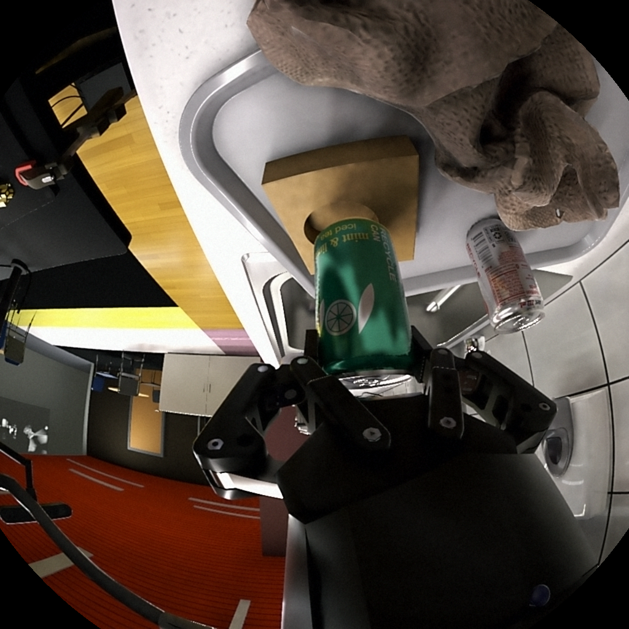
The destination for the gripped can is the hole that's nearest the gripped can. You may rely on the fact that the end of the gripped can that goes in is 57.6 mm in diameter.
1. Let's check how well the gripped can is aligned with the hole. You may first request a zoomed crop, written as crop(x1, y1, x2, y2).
crop(210, 160, 510, 460)
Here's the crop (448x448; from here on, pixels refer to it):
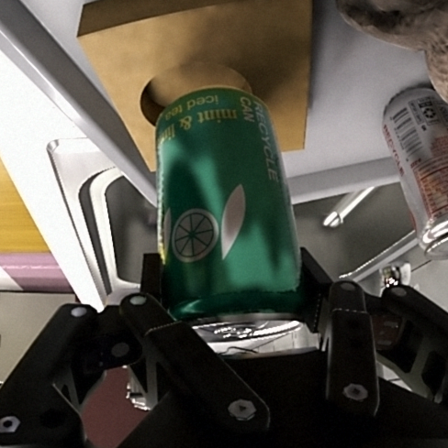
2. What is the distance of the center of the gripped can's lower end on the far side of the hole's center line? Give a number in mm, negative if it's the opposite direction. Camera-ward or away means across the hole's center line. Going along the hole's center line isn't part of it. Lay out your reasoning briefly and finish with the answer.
Leading end at (212, 116), hole at (196, 103)
Gap along the axis ≈ 14.2 mm
Pushed straight in, it lands at (209, 95)
Its miss has a component of 6.2 px to the near side
Scale that way ≈ 1.27 px/mm
Offset = 6.2 / 1.27 = 4.9 mm
Answer: -4.9
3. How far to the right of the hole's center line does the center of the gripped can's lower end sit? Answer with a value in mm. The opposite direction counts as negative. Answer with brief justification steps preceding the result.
Leading end at (212, 116), hole at (196, 103)
Gap along the axis ≈ 14.2 mm
Pushed straight in, it lands at (209, 95)
Its miss has a component of 14.2 px right
Scale that way ≈ 1.91 px/mm
Offset = 14.2 / 1.91 = 7.4 mm
Answer: 7.4
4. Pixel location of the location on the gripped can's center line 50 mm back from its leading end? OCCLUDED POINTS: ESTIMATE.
(224, 205)
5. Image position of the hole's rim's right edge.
(252, 98)
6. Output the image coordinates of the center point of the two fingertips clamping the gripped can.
(223, 265)
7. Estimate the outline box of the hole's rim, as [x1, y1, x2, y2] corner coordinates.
[140, 61, 252, 136]
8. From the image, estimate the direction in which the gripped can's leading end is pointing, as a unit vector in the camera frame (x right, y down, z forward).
[-0.03, -0.92, 0.40]
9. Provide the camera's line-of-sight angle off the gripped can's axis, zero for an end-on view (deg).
50 degrees
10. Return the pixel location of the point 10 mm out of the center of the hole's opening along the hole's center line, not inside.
(198, 117)
